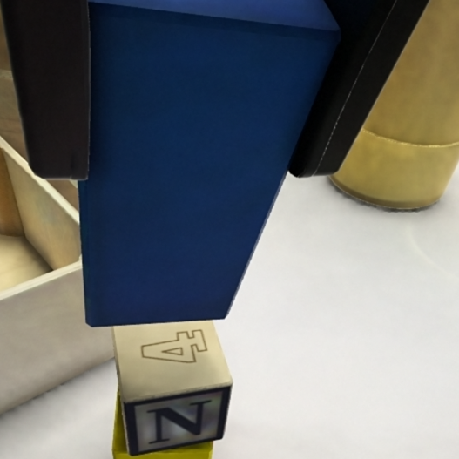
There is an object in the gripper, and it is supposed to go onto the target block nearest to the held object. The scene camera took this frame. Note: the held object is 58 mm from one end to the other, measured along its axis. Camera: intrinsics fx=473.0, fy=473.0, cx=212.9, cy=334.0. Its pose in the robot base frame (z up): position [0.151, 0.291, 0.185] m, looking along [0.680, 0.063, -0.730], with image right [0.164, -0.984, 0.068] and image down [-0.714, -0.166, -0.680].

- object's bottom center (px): (151, 268)
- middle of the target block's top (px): (169, 349)
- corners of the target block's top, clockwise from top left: (109, 318), (208, 306), (235, 384), (121, 402)
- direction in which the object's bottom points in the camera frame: [-0.20, 0.51, 0.84]
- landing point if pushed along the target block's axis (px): (155, 363)
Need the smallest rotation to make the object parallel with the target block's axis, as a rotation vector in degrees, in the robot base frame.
[-10, 10, 0]
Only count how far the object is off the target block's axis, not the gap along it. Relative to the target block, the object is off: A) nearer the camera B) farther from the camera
A
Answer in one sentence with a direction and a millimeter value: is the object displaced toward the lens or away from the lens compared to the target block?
It is displaced 4.8 mm toward the lens.
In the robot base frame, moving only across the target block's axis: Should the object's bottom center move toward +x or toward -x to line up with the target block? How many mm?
+x, 5.6 mm
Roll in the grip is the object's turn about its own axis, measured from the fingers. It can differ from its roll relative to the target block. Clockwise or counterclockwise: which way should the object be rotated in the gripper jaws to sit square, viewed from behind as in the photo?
Counterclockwise
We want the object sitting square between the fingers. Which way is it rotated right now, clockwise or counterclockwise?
Right now it's rotated clockwise, by 3°.
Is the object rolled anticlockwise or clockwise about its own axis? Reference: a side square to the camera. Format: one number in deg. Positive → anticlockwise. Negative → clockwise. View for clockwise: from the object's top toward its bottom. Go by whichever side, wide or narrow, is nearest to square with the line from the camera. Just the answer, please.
14
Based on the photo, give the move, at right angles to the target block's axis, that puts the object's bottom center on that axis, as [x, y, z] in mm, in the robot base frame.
[5.6, -2.6, 0.0]
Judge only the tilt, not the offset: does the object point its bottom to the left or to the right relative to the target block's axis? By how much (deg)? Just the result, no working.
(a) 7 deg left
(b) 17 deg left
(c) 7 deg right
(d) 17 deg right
a
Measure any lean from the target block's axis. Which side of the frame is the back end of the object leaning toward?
Right
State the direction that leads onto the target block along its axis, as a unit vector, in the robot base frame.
[0.00, 0.00, -1.00]
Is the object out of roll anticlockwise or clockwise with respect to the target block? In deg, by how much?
clockwise, 1 deg
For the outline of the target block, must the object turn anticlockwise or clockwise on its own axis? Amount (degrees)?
anticlockwise, 1 deg
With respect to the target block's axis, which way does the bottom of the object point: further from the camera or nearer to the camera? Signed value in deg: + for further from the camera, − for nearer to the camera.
12
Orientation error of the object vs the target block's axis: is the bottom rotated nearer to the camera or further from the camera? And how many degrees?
further, 12 deg
